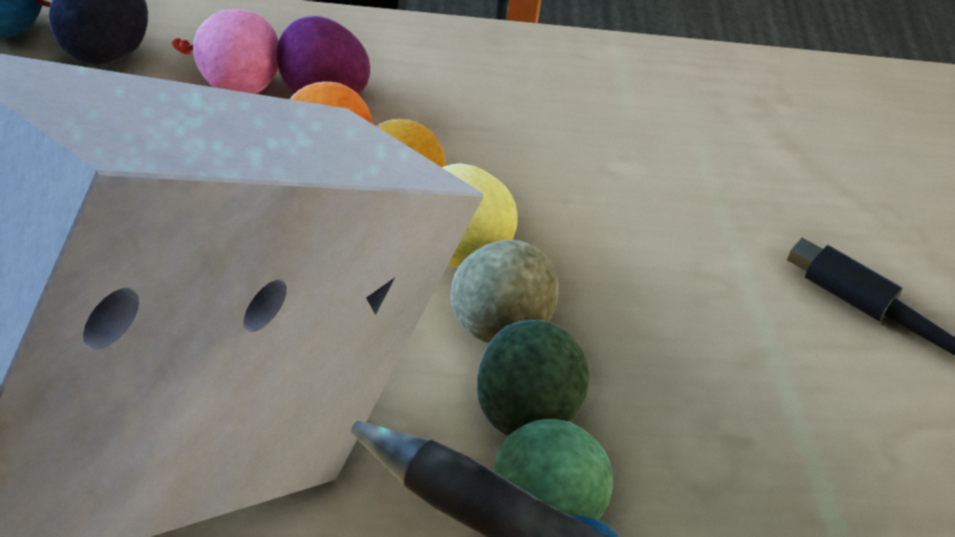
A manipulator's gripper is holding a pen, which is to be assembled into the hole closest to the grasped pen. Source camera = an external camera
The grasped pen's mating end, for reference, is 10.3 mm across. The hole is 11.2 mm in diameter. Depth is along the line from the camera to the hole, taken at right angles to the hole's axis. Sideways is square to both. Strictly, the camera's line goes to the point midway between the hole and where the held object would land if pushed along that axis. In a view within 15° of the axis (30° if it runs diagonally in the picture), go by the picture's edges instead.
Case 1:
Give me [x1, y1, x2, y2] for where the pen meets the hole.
[20, 7, 550, 537]
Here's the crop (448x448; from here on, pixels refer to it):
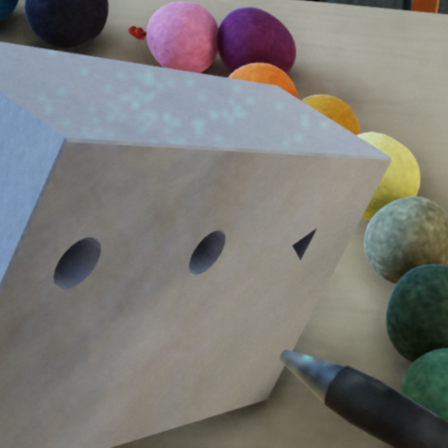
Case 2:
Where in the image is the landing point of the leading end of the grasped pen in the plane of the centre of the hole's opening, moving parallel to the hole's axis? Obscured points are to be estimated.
(175, 275)
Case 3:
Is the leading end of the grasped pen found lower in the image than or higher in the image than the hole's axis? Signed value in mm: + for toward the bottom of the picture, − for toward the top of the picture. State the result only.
7.9
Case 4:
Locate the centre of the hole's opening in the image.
(207, 252)
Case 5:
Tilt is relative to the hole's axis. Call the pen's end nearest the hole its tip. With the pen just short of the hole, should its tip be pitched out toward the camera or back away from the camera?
Back away from the camera
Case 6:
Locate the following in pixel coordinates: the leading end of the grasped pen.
(282, 354)
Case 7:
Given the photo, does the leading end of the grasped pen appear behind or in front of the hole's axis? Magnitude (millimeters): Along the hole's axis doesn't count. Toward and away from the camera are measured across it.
In front, 5.4 mm
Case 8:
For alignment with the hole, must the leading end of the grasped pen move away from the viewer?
Yes
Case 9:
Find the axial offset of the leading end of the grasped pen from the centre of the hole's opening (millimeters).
30.0 mm
